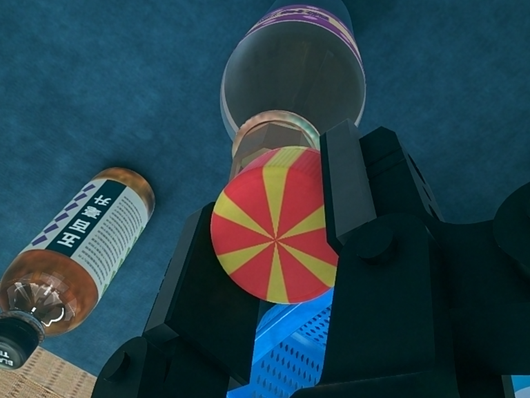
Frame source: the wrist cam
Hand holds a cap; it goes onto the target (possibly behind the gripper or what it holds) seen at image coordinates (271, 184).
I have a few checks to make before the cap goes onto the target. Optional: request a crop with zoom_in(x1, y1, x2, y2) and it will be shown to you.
zoom_in(170, 40, 470, 340)
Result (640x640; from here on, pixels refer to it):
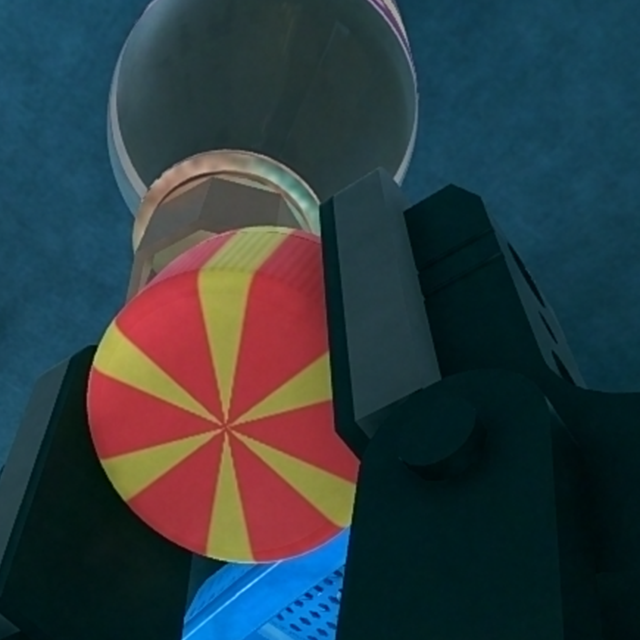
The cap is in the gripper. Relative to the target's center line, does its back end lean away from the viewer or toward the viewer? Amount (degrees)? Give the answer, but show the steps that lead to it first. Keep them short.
Leading end at (272, 368)
10 mm back along its center line: (248, 398)
If it were straight, that would be at (265, 422)
The difference has a component of 17.8 px toward the viewer
At about 8.06 px/mm, that's 17.8 / 8.06 = 2.2 mm
Its back end leans asin(2.2 / 10) = 13° that way, so its leading end points away from the viewer
Final answer: 13 degrees toward
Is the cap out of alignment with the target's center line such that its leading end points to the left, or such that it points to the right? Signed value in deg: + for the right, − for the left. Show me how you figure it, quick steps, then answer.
Leading end at (272, 368)
10 mm back along its center line: (248, 398)
If it were straight, that would be at (265, 422)
The difference has a component of 21.1 px to the left
At about 9.95 px/mm, that's 21.1 / 9.95 = 2.1 mm
Its back end leans asin(2.1 / 10) = 12° that way, so its leading end points to the right
Final answer: 12
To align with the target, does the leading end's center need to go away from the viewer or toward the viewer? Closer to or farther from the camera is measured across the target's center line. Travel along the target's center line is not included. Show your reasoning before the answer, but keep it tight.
Leading end at (272, 368), target at (215, 307)
Gap along the axis ≈ 23.4 mm
Pushed straight on, it lands at (284, 270)
Its miss has a component of 48.9 px toward the viewer
Scale that way ≈ 6.59 px/mm
Offset = 48.9 / 6.59 = 7.4 mm
Final answer: away
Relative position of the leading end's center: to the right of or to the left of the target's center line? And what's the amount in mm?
8.1 mm right
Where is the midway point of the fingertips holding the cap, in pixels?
(252, 370)
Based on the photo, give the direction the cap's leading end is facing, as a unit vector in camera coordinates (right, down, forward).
[0.30, -0.27, 0.91]
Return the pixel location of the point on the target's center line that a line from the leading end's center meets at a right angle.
(191, 408)
